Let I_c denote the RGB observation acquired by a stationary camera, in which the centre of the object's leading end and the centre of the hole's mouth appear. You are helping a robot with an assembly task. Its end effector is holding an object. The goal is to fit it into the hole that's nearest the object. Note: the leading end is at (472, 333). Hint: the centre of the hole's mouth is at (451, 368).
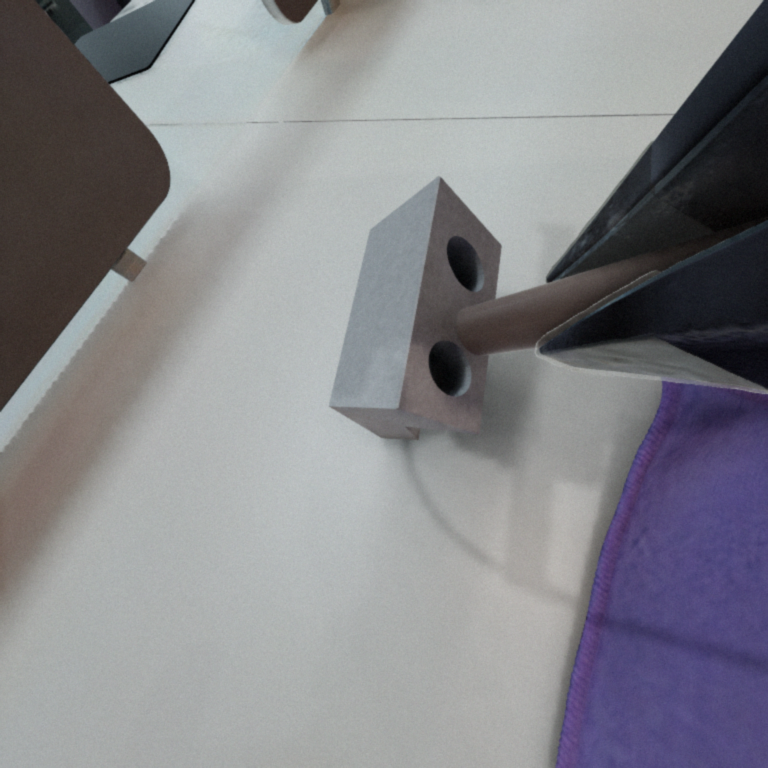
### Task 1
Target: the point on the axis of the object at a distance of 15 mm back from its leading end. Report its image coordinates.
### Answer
(528, 321)
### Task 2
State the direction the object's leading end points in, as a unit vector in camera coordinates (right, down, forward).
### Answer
[-0.62, 0.04, 0.79]
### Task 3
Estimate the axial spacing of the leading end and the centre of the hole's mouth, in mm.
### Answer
6 mm
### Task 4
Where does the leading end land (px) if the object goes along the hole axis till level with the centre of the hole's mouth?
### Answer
(454, 336)
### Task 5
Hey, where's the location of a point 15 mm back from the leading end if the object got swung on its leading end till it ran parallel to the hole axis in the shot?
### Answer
(529, 321)
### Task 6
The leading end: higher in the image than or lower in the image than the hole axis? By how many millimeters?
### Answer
higher, 9 mm
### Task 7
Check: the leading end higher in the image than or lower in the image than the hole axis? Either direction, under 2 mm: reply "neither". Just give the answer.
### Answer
higher
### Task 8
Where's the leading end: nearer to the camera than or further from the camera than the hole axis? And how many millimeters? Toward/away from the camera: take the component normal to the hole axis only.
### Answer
further, 3 mm
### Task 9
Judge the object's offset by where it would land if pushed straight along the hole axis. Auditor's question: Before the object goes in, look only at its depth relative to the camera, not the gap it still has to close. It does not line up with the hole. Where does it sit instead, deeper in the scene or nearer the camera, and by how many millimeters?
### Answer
Deeper in the scene, 3 mm
